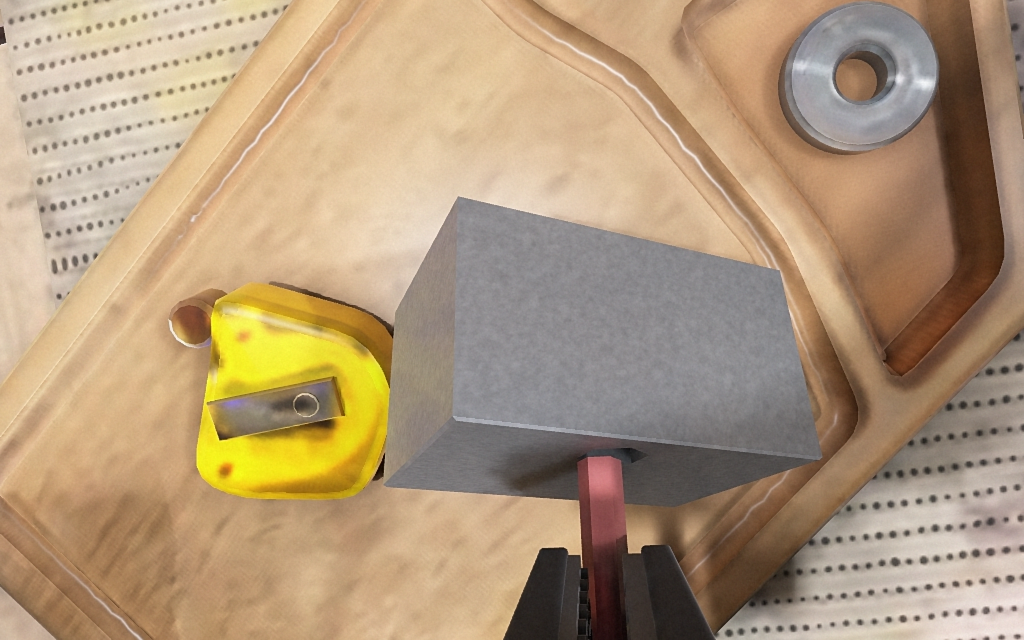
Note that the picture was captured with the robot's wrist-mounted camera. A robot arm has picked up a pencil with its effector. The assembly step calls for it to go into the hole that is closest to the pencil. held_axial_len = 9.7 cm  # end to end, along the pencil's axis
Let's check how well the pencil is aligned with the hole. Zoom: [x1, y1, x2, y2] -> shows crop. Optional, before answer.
[430, 340, 730, 640]
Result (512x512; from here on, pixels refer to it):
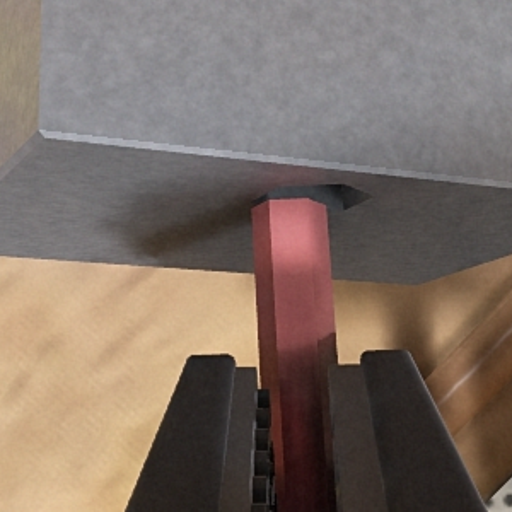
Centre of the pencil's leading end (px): [288, 206]
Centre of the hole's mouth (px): [312, 199]
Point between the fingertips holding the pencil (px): [305, 482]
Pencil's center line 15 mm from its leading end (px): [298, 360]
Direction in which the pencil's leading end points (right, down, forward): [-0.01, -0.90, 0.43]
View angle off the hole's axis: 75.3 degrees
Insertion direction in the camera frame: [-0.02, -0.89, 0.45]
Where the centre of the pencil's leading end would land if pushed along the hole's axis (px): [287, 194]
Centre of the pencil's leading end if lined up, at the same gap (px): [313, 211]
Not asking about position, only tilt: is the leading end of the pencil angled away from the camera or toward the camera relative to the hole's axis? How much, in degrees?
Toward, 1.0 degrees
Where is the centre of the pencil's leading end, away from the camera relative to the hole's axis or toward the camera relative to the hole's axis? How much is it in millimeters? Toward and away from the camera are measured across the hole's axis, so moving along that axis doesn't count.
Toward, 2.3 mm
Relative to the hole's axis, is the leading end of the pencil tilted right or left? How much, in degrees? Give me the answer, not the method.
Right, 0.7 degrees
